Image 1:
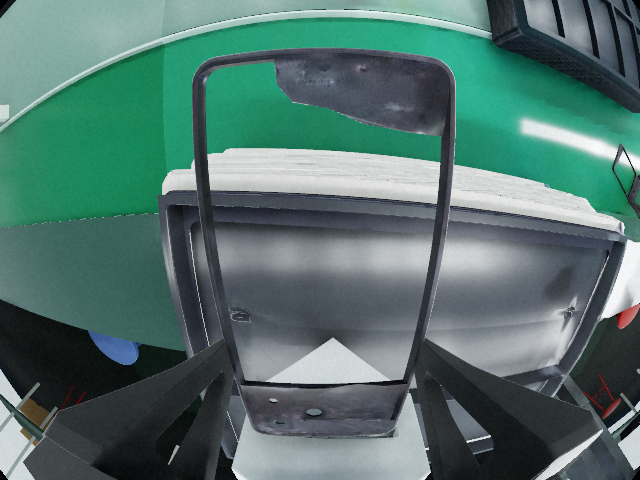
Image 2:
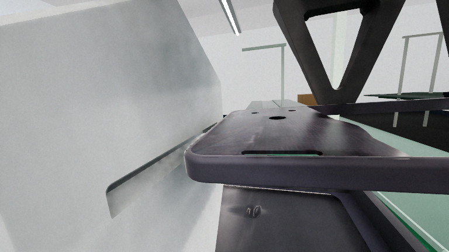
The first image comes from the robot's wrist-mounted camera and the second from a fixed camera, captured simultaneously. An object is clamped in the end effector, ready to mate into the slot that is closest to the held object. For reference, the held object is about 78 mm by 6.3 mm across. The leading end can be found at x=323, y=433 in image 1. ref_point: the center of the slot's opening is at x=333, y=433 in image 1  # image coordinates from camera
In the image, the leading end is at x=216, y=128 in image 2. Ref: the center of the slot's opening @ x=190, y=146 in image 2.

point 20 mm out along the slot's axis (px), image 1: x=336, y=416
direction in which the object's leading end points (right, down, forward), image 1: [0.01, 0.94, 0.35]
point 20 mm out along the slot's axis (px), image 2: x=233, y=148
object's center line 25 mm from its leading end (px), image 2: x=272, y=127
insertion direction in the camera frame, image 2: [-0.96, 0.01, 0.28]
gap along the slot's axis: 11 mm
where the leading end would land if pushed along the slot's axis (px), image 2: x=195, y=129
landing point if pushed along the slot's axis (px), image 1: x=322, y=442
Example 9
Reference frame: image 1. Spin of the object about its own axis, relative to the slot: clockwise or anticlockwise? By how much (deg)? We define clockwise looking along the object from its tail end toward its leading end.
1.7 deg anticlockwise
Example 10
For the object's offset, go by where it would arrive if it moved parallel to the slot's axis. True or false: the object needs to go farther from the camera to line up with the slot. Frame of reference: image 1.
True
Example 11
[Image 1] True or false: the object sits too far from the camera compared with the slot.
False
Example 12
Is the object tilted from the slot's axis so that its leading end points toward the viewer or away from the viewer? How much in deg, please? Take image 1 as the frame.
1.3 deg away
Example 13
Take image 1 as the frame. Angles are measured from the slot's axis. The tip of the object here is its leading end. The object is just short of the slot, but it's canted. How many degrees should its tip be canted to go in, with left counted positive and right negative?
+2.9°
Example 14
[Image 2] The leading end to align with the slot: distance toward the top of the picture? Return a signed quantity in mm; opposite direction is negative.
-8
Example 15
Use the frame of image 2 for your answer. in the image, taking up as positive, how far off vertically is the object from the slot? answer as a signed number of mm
+8 mm
